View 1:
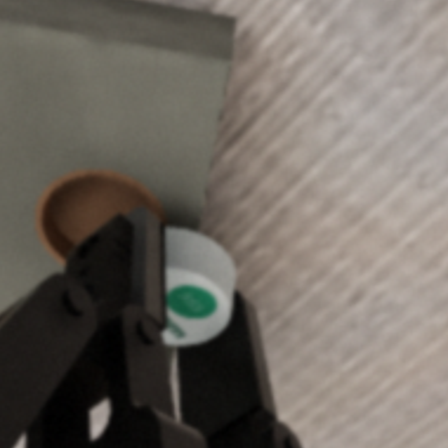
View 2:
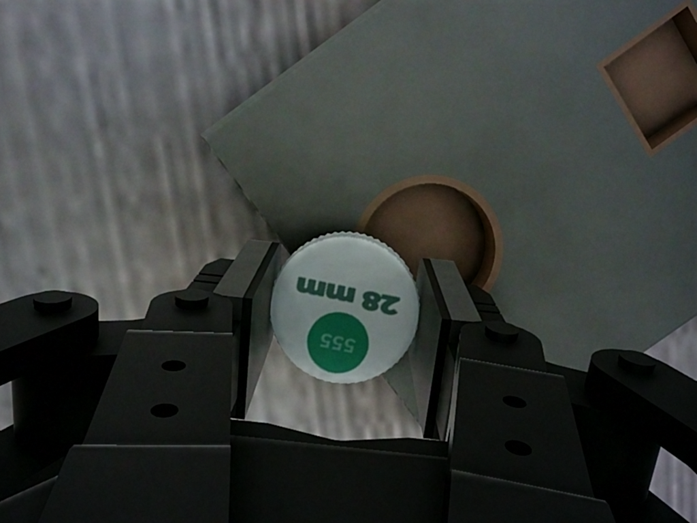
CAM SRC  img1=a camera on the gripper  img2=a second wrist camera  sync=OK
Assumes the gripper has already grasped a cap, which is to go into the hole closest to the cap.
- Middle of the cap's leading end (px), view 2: x=345, y=301
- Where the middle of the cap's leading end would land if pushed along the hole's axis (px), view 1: x=179, y=250

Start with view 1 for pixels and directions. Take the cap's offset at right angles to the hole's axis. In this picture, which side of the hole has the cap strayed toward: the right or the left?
It has strayed toward the right.

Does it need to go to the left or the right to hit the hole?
left
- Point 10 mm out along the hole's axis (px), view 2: x=437, y=261
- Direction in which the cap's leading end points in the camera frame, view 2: [-0.01, -0.04, 1.00]
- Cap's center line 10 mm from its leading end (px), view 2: x=345, y=306

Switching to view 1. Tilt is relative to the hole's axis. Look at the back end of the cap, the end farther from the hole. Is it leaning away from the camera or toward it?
Away

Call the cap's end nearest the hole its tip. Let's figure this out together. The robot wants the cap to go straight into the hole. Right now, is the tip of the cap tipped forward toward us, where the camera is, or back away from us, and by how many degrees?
Forward toward us, 11 degrees.
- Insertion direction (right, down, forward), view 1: [0.03, -0.41, 0.91]
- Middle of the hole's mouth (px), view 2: x=427, y=252
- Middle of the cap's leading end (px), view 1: x=176, y=267
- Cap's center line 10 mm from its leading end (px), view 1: x=169, y=300
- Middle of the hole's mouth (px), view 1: x=101, y=225

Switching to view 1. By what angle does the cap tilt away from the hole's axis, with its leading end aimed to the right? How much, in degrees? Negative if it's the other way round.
+1
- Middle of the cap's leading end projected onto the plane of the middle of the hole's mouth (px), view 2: x=342, y=293

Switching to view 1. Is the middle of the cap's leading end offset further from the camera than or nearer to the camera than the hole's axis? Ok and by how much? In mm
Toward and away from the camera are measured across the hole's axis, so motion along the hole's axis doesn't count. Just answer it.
2.2 mm further
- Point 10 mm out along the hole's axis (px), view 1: x=93, y=250

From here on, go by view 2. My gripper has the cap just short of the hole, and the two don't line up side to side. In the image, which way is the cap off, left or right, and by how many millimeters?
Left, 19.7 mm
